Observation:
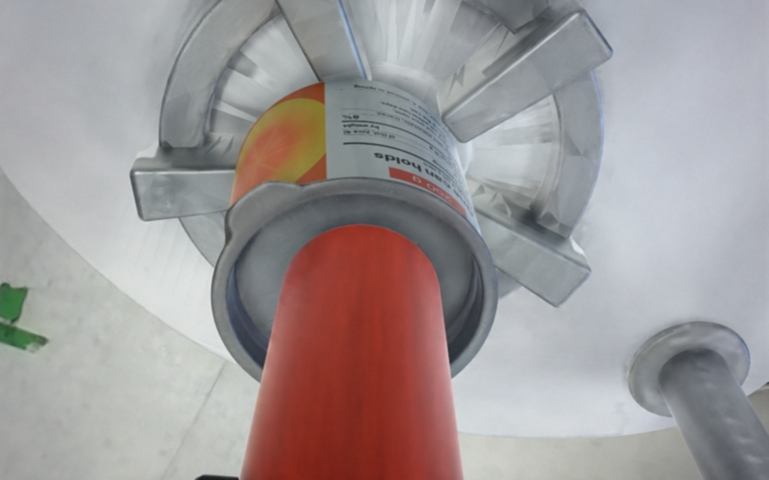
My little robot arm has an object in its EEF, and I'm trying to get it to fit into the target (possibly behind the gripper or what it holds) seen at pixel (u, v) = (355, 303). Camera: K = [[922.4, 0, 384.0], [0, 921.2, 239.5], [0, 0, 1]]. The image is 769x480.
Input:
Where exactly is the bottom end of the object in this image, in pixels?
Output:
[361, 293]
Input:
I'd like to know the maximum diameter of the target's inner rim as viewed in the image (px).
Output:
254 px
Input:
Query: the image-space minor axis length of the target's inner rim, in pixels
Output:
205 px
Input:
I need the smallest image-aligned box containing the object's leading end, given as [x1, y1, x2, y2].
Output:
[283, 222, 439, 359]
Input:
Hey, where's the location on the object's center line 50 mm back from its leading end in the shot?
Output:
[354, 435]
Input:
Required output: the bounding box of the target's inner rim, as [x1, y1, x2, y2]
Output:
[228, 193, 481, 398]
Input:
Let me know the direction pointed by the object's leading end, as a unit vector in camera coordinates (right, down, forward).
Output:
[0.00, -0.43, 0.90]
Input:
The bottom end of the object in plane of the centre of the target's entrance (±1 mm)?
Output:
no
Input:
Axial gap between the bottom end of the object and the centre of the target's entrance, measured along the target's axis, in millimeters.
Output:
8.4 mm
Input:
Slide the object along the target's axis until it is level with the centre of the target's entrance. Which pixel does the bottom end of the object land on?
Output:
[360, 271]
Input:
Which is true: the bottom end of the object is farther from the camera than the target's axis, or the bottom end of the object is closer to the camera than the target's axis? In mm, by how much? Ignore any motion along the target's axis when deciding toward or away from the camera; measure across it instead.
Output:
closer, 8.9 mm
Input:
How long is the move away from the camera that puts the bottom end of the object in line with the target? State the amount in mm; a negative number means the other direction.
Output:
+8.9
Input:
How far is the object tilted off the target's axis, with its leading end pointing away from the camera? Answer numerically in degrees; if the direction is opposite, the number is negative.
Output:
+7
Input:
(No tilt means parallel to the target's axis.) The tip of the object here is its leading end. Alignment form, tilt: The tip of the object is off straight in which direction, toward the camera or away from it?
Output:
The tip is off straight by 7° away from the camera.
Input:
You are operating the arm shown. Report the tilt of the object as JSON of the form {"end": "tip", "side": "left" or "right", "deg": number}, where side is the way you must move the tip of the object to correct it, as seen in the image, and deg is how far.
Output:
{"end": "tip", "side": "left", "deg": 2}
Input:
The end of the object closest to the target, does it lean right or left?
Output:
It leans right.
